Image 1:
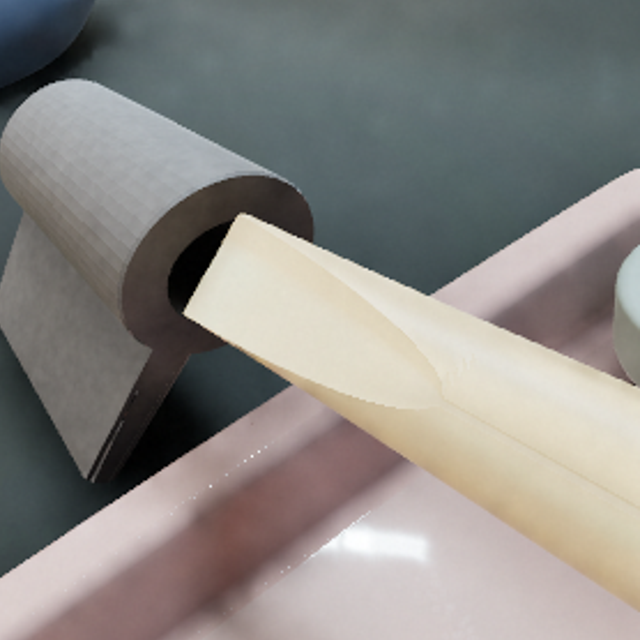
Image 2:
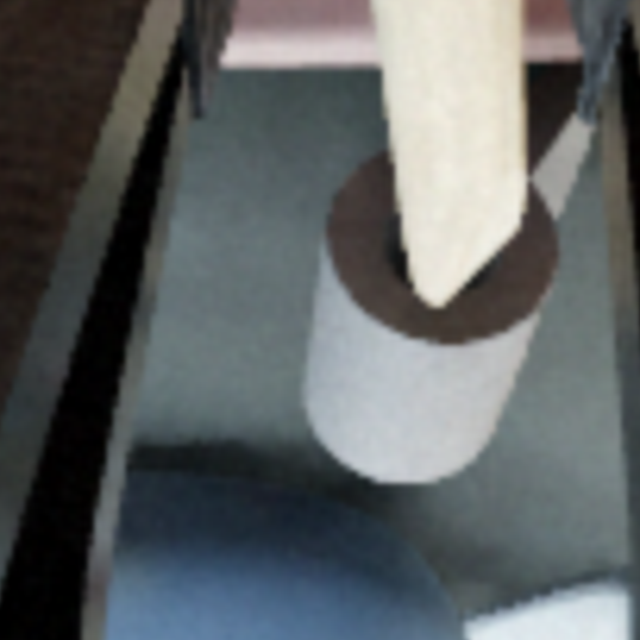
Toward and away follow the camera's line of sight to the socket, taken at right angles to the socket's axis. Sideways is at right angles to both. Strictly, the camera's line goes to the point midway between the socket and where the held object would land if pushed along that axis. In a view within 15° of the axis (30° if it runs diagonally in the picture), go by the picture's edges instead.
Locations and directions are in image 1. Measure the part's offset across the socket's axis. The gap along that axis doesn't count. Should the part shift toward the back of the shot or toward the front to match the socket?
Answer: Toward the back

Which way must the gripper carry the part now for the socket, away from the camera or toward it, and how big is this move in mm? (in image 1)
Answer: Away from the camera, 4.3 mm.

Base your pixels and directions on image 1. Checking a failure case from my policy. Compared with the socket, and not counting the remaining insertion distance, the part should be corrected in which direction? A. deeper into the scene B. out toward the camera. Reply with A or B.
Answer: A

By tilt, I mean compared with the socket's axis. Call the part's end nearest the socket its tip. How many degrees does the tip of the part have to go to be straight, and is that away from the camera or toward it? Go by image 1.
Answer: 5°, away from the camera

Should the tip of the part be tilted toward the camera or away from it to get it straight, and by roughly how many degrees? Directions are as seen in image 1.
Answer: Away from the camera, 5°

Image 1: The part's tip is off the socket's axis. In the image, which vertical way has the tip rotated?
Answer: Down
